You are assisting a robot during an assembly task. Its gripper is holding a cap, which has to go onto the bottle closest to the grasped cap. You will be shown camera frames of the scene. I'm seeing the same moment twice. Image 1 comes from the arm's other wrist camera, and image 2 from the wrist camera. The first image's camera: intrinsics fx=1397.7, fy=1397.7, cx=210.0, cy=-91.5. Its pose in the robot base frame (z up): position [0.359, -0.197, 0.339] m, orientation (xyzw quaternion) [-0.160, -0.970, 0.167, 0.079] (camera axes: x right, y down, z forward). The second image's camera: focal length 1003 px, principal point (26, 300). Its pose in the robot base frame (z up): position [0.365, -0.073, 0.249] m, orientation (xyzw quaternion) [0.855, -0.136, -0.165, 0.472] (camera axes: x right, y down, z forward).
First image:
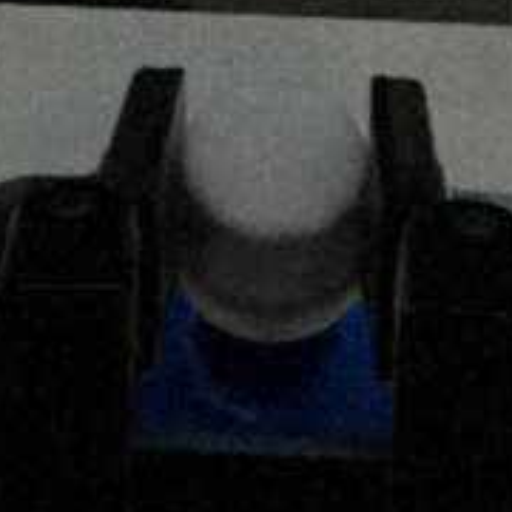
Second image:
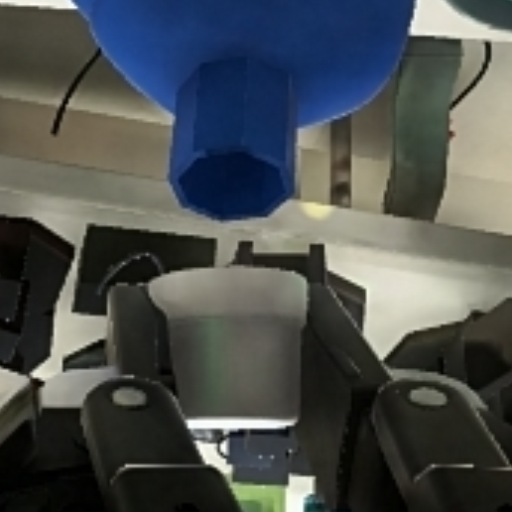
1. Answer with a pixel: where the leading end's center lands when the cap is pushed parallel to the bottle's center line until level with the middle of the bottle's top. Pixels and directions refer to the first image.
(258, 258)
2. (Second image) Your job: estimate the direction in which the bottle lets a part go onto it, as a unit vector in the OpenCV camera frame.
[0.15, -0.85, 0.50]
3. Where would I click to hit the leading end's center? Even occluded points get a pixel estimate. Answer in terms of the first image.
(270, 246)
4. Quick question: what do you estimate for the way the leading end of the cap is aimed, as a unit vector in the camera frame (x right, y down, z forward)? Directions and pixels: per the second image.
[0.02, -0.98, 0.19]
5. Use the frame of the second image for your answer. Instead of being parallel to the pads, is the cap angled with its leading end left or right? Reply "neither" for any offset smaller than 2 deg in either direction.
neither
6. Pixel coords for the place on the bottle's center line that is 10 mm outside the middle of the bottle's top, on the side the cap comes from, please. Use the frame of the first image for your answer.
(277, 331)
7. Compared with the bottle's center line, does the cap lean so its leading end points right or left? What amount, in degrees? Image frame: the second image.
Left, 5 deg
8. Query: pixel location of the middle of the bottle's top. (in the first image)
(266, 336)
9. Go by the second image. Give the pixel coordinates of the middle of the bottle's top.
(231, 185)
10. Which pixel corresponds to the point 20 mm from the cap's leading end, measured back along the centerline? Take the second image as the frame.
(229, 406)
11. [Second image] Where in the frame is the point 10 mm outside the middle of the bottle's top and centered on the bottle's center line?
(228, 236)
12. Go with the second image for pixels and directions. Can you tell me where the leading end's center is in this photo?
(226, 283)
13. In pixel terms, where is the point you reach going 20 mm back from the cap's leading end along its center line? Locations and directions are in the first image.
(274, 166)
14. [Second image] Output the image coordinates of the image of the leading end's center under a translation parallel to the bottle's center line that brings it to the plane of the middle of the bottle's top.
(230, 222)
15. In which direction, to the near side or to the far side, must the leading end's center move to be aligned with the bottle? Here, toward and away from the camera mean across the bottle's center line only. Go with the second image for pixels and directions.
Near side
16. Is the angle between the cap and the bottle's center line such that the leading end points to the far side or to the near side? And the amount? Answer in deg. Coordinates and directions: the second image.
Near side, 20 deg
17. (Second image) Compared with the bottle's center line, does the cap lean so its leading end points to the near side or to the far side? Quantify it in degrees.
Near side, 20 deg
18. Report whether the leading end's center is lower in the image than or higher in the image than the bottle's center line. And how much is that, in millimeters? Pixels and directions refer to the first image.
Higher, 10.2 mm
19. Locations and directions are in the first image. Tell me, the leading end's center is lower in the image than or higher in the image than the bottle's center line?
Higher
